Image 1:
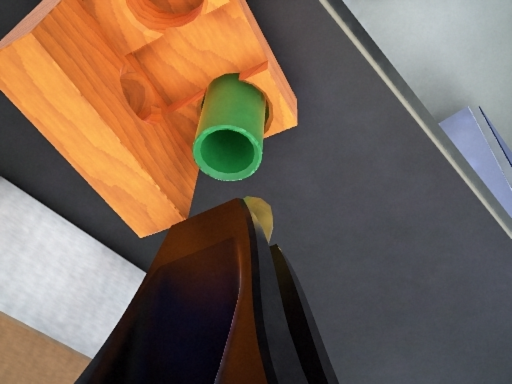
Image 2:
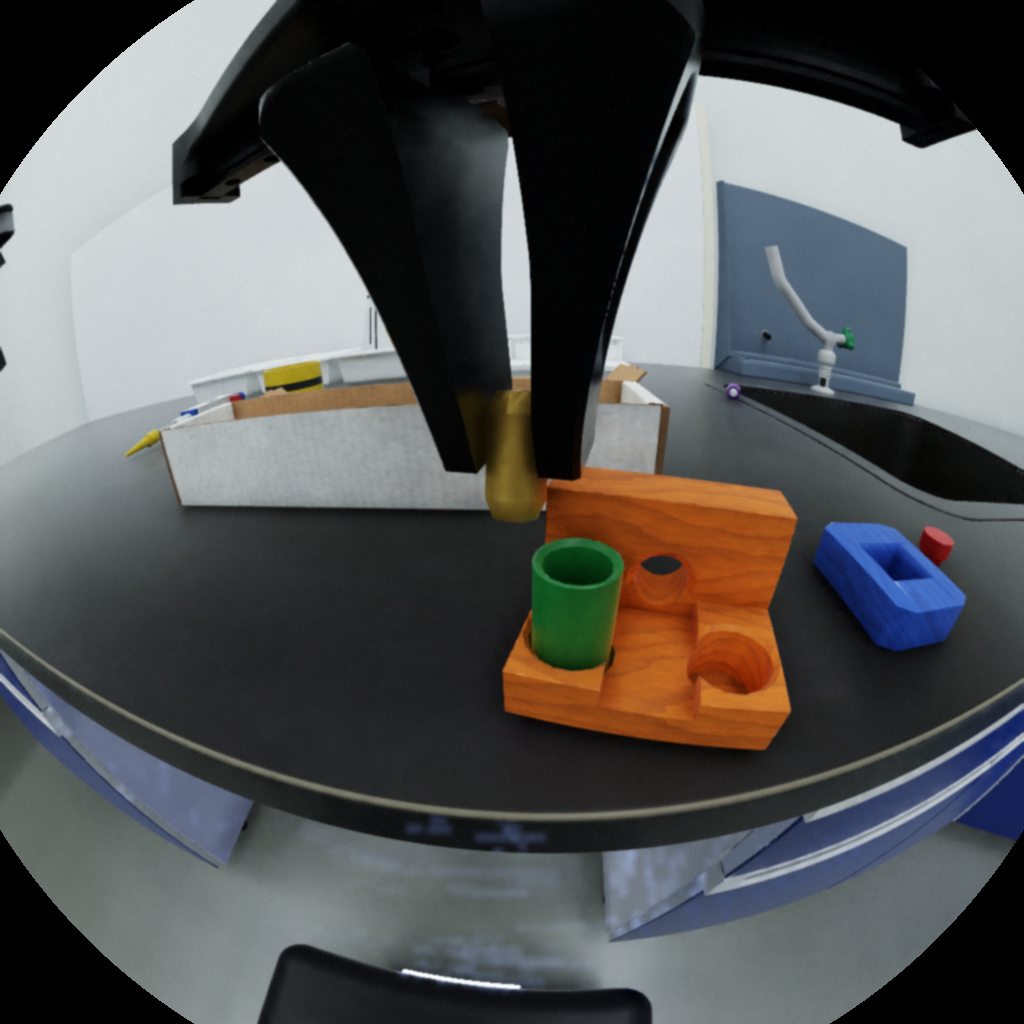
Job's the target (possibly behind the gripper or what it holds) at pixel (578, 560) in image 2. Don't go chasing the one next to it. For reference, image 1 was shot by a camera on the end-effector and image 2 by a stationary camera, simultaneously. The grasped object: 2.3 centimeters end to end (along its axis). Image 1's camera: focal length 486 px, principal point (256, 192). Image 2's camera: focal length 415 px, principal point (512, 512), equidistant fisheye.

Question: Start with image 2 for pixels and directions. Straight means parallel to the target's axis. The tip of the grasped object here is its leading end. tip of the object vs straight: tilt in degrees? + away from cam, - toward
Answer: -12.6°
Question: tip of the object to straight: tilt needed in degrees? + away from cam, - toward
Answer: +12.6°
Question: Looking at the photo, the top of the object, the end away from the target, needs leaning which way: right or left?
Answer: left
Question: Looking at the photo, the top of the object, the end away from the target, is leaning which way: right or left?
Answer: right
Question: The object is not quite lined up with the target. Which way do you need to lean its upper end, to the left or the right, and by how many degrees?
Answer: To the left, 2.0°
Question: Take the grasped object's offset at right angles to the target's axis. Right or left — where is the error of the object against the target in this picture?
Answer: Left
